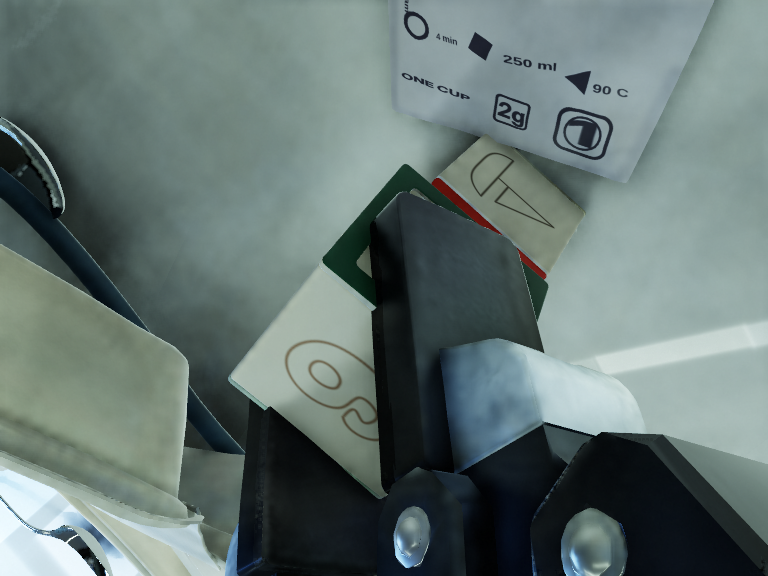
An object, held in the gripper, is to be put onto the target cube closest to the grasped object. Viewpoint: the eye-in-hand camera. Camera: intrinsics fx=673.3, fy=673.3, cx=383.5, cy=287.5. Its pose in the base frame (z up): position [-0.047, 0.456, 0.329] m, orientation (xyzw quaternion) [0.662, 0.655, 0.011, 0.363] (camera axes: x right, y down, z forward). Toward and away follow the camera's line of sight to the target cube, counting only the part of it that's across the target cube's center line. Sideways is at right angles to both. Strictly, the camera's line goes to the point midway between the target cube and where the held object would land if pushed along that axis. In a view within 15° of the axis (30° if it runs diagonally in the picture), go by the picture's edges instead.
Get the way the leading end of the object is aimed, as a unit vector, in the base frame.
[-0.03, -0.11, -0.99]
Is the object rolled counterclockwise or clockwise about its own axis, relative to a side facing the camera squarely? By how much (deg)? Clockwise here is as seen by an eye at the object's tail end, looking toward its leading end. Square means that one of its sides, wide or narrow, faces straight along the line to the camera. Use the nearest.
10.8° clockwise
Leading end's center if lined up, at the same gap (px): (396, 335)
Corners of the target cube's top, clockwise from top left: (436, 175), (549, 276), (464, 349), (366, 261)
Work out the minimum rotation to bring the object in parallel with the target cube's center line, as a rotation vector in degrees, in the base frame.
[6, -2, 0]
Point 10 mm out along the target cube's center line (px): (431, 291)
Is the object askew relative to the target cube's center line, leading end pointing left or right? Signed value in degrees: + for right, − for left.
-5.8
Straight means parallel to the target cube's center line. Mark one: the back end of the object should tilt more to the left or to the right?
left
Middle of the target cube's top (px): (451, 268)
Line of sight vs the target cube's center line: 37.6°
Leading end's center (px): (424, 278)
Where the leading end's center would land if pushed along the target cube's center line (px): (479, 214)
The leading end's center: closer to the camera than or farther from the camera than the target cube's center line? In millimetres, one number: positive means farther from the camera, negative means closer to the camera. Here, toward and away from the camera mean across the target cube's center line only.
-14.6
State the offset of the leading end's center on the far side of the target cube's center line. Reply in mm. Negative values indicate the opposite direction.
-14.6
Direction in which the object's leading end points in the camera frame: [0.36, -0.53, 0.77]
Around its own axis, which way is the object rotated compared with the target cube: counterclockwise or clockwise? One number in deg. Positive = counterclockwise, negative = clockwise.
-1.5
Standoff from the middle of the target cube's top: 25.9 mm
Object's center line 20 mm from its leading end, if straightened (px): (367, 345)
